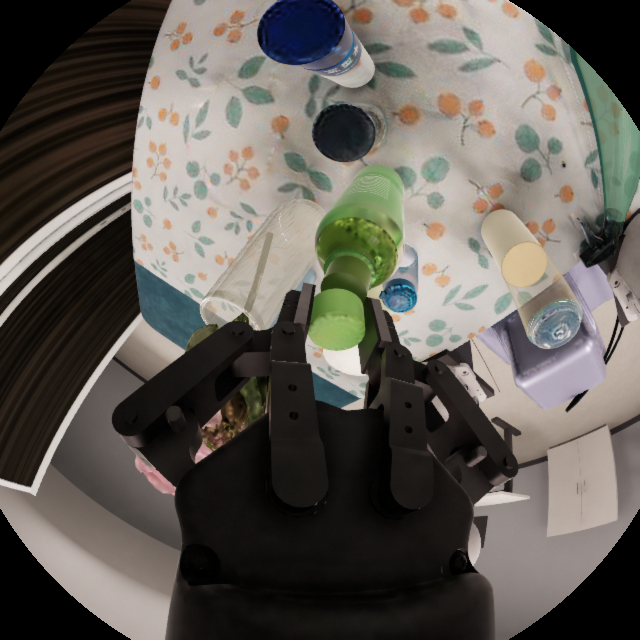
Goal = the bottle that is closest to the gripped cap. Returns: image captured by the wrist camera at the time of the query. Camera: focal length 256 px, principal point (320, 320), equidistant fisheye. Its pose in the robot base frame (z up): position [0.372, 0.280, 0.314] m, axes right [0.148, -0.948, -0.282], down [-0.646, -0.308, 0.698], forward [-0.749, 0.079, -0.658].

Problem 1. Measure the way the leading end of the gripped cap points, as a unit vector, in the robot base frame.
[-0.05, 0.23, -0.97]
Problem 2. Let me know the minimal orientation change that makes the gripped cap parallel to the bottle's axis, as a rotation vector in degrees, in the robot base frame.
[-14, -3, 0]
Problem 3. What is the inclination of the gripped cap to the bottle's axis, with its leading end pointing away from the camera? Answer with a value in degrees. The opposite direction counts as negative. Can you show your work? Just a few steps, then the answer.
Leading end at (336, 309)
10 mm back along its center line: (336, 322)
If it were straight, that would be at (331, 322)
The difference has a component of 0.8 px toward the camera
At about 1.3 px/mm, that's 0.8 / 1.3 = 0.6 mm
Its rear end leans asin(0.6 / 10) = 3° that way, so its leading end points away from the camera
So: +3
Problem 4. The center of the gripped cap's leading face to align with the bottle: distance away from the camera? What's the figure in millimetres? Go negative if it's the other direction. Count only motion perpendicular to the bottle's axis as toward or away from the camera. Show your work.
Leading end at (336, 309), bottle at (343, 292)
Gap along the axis ≈ 8.1 mm
Pushed straight on, it lands at (339, 299)
Its miss has a component of 8.3 px away from the camera
Scale that way ≈ 1.34 px/mm
Offset = 8.3 / 1.34 = 6.2 mm
So: -6.2
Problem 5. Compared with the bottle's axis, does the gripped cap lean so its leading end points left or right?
Left
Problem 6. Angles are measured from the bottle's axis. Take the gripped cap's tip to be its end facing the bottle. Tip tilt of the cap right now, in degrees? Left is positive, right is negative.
+13°
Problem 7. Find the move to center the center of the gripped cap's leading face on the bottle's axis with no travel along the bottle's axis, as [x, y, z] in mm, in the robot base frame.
[6.2, -0.7, 0.0]
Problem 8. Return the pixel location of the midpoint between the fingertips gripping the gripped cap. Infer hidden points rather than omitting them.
(337, 311)
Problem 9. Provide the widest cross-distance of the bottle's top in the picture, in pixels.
48 px
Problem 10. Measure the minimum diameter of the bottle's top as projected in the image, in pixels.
36 px
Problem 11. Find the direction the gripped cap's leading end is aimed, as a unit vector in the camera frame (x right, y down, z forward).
[0.04, -0.72, 0.69]
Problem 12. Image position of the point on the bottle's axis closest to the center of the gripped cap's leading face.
(339, 301)
